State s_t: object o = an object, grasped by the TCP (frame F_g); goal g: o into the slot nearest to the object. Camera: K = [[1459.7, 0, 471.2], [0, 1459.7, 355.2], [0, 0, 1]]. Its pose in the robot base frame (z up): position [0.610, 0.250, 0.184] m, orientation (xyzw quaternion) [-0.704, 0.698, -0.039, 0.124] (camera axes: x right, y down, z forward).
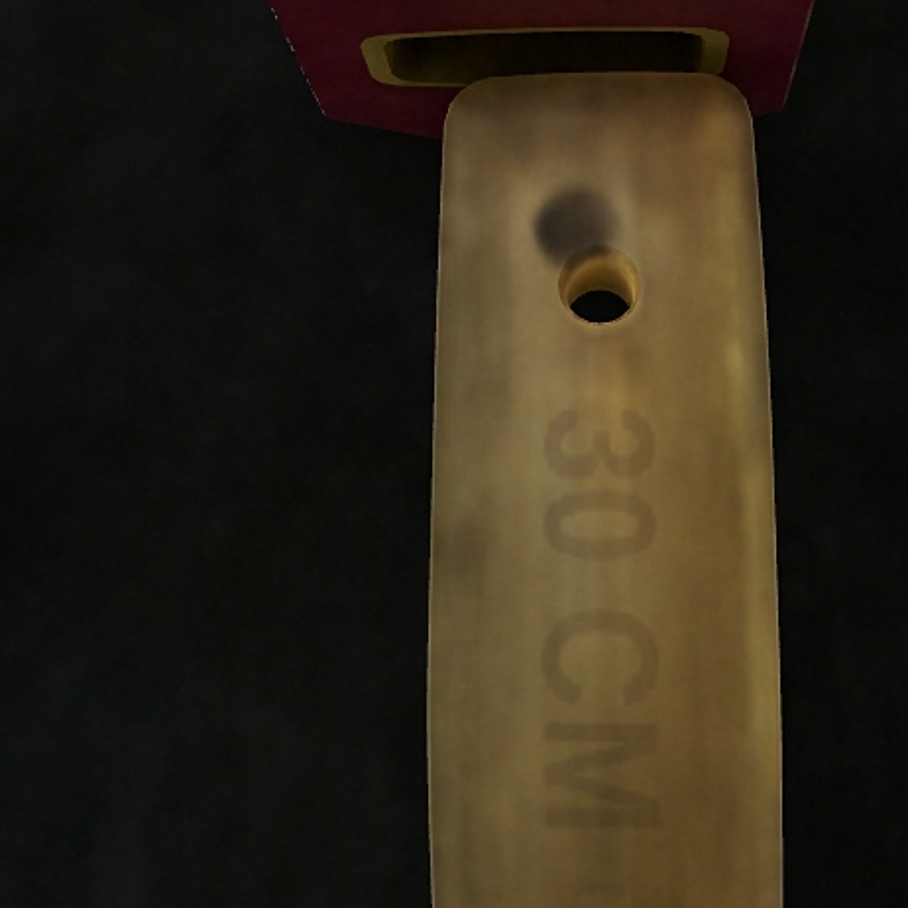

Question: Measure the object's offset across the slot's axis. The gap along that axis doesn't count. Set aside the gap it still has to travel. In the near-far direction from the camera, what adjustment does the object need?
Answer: Move it nearer the camera.
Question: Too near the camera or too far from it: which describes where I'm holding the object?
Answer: Too far from it.
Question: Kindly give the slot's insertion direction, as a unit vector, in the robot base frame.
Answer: [1.00, 0.00, 0.00]
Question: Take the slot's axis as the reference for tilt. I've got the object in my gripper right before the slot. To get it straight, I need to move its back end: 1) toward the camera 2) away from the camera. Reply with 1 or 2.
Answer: 2
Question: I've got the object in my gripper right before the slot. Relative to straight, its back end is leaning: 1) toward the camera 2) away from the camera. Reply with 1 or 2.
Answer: 1
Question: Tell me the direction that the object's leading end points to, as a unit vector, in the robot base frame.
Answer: [1.00, 0.01, -0.09]
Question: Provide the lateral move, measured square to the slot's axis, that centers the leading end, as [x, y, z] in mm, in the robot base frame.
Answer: [0.0, 4.1, 2.4]
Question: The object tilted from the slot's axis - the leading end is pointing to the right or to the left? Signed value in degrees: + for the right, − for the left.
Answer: 0
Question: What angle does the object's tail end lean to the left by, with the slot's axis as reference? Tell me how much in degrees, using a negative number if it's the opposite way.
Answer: 0
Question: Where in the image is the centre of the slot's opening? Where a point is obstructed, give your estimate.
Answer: (544, 58)
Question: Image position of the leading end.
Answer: (594, 90)
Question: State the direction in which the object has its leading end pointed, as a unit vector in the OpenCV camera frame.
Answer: [0.02, -0.95, 0.32]
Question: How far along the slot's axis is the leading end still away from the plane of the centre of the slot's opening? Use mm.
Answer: 1.9 mm
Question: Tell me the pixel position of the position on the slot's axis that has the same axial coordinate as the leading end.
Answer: (543, 79)
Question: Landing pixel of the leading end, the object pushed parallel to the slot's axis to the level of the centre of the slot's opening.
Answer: (595, 69)
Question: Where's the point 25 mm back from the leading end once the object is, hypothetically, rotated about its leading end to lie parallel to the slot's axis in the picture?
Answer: (594, 379)
